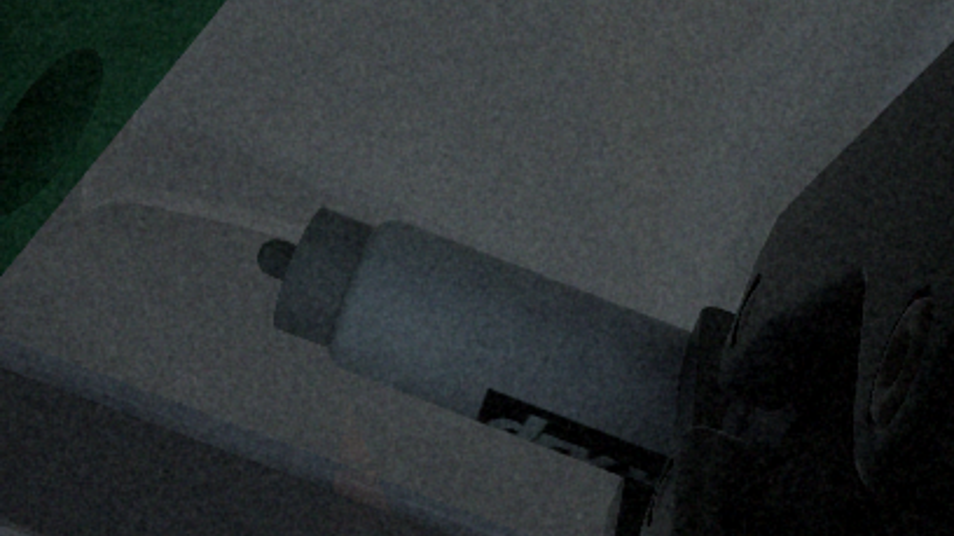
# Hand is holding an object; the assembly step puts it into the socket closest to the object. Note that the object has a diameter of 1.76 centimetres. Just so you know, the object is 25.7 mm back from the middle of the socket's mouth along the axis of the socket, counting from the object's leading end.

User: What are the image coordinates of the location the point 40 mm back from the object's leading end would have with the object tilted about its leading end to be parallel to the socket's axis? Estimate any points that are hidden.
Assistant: x=575, y=428
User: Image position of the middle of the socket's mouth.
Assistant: x=45, y=131
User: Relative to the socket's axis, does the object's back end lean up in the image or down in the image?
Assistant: up
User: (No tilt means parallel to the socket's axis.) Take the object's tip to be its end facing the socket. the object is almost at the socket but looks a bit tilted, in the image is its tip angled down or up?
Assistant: its tip is angled down.
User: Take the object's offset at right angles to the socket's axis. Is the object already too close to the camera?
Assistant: No
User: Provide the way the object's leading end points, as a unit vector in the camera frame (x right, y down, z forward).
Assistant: [-0.93, -0.36, -0.01]
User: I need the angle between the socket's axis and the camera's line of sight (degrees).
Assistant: 69°
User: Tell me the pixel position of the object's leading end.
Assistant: x=258, y=251
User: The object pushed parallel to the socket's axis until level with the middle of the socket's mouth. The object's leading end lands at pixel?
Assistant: x=54, y=137
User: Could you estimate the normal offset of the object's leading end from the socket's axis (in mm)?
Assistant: 3 mm
